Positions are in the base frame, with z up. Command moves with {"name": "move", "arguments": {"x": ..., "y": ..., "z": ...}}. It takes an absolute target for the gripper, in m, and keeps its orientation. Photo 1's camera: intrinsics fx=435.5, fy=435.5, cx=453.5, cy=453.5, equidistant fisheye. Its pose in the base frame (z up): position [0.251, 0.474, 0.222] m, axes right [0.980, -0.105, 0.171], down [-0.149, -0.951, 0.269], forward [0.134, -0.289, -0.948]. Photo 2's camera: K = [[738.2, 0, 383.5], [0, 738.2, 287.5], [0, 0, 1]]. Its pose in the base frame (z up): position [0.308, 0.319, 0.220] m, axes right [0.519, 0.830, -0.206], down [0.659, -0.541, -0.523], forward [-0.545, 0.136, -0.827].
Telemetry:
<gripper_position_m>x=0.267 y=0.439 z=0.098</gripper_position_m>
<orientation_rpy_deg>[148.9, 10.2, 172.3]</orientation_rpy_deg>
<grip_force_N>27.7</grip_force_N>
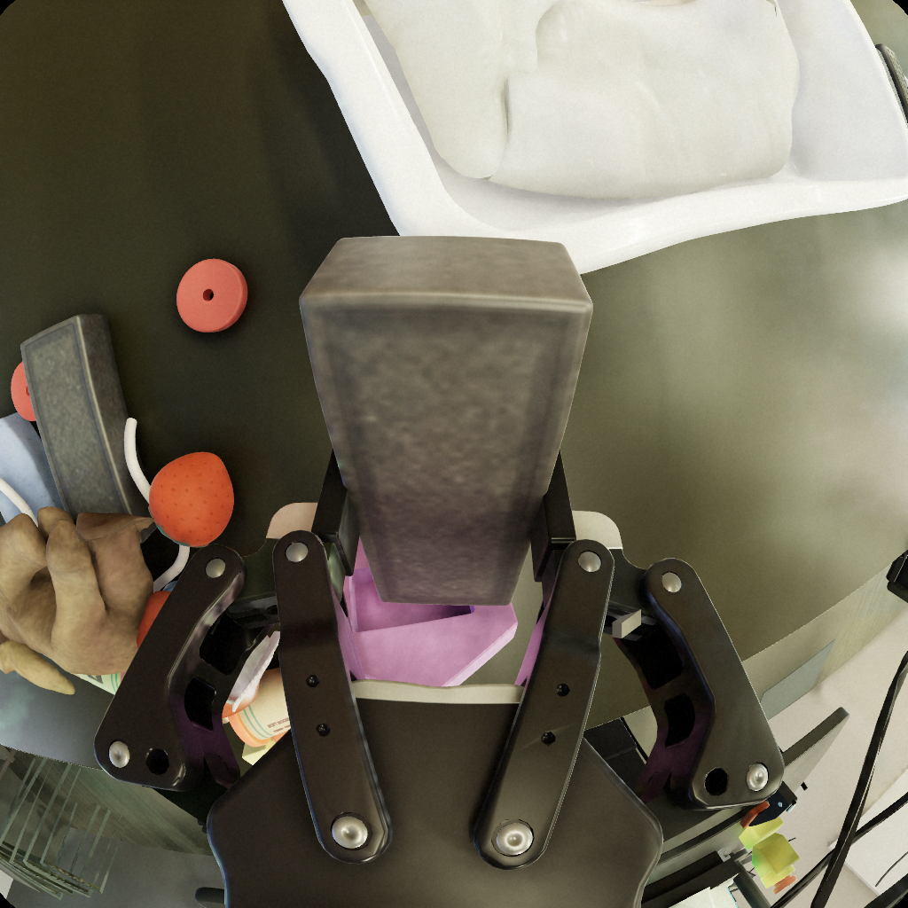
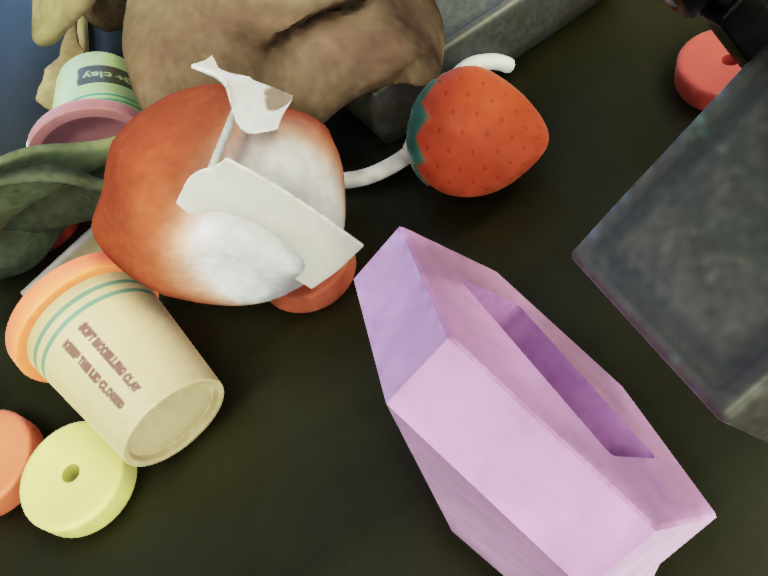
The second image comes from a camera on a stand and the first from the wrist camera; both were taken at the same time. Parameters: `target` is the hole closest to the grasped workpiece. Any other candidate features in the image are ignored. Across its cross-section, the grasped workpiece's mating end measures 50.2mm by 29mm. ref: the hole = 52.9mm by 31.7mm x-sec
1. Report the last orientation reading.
[148.9, 10.2, 172.3]

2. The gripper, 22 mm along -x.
{"name": "move", "arguments": {"x": 0.245, "y": 0.439, "z": 0.098}}

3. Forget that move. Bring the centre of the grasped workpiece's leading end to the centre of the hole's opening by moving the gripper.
{"name": "move", "arguments": {"x": 0.251, "y": 0.423, "z": 0.083}}
